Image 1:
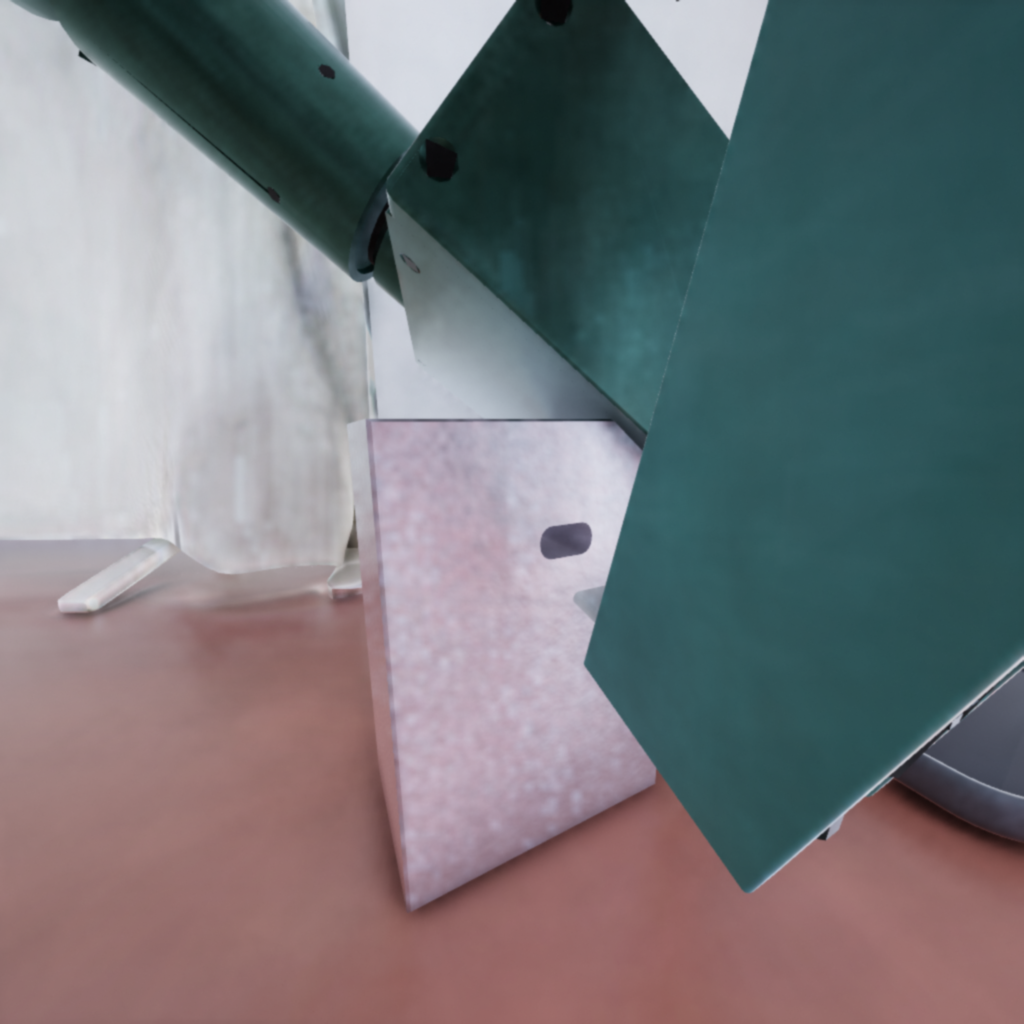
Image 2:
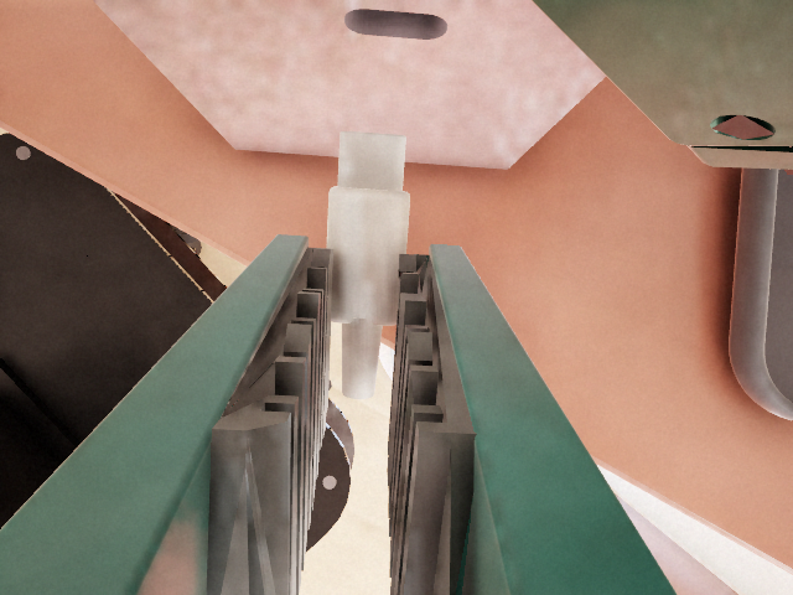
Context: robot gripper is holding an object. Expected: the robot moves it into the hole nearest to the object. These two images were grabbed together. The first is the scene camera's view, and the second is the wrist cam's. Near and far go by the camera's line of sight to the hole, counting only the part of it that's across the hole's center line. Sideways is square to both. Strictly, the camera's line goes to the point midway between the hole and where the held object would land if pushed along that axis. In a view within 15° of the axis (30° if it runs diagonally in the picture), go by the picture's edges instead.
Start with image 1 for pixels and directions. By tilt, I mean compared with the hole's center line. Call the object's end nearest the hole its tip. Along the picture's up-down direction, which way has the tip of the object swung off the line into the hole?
Upward
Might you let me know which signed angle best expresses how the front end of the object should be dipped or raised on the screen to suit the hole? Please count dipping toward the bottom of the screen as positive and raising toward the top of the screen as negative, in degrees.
+10°
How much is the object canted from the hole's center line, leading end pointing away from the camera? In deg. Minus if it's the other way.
-6
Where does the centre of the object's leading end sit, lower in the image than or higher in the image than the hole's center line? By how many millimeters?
6.4 mm lower
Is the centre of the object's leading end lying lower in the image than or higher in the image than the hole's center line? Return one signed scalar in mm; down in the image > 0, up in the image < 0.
6.4
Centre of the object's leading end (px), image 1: [592, 593]
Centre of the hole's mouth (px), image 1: [566, 540]
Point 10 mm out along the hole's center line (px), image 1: [600, 554]
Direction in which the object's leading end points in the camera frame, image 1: [-0.43, -0.38, 0.82]
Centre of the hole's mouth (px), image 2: [395, 25]
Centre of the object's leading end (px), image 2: [373, 133]
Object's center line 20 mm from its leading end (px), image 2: [364, 290]
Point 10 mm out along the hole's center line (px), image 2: [390, 112]
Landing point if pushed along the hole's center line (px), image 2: [379, 46]
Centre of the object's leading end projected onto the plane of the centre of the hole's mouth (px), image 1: [558, 573]
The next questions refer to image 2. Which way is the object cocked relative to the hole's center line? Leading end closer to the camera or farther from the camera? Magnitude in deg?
12° closer
